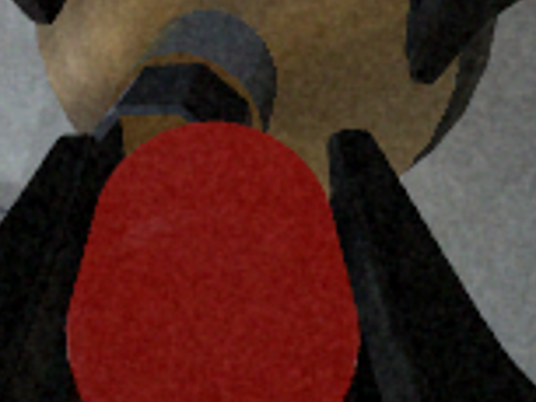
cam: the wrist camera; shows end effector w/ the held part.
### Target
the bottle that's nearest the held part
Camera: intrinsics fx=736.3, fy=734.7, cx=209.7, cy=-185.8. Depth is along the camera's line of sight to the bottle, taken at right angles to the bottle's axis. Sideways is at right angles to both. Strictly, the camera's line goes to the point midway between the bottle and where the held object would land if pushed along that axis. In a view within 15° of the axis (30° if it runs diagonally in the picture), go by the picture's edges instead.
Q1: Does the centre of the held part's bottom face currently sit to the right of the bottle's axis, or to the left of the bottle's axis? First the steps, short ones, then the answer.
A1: Leading end at (213, 230), bottle at (158, 185)
Gap along the axis ≈ 11.8 mm
Pushed straight on, it lands at (228, 182)
Its miss has a component of 63.9 px to the right
Scale that way ≈ 6.75 px/mm
Offset = 63.9 / 6.75 = 9.5 mm
Answer: Right
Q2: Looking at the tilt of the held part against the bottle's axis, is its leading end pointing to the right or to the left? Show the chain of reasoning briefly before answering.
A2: Leading end at (213, 230)
20 mm back along its center line: (212, 349)
If it were straight, that would be at (178, 346)
The difference has a component of 32.9 px to the right
At about 9.69 px/mm, that's 32.9 / 9.69 = 3.4 mm
Its back end leans asin(3.4 / 20) = 10° that way, so its leading end points to the left
Answer: Left
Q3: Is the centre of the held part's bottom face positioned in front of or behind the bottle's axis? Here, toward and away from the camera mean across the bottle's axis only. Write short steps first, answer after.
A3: Leading end at (213, 230), bottle at (158, 185)
Gap along the axis ≈ 11.8 mm
Pushed straight on, it lands at (228, 182)
Its miss has a component of 33.0 px toward the viewer
Scale that way ≈ 6.19 px/mm
Offset = 33.0 / 6.19 = 5.3 mm
Answer: In front
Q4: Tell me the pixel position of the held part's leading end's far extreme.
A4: (173, 336)
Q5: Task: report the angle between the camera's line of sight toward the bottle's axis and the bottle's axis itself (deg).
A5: 34°
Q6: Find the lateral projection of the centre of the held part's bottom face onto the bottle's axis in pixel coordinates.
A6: (135, 233)
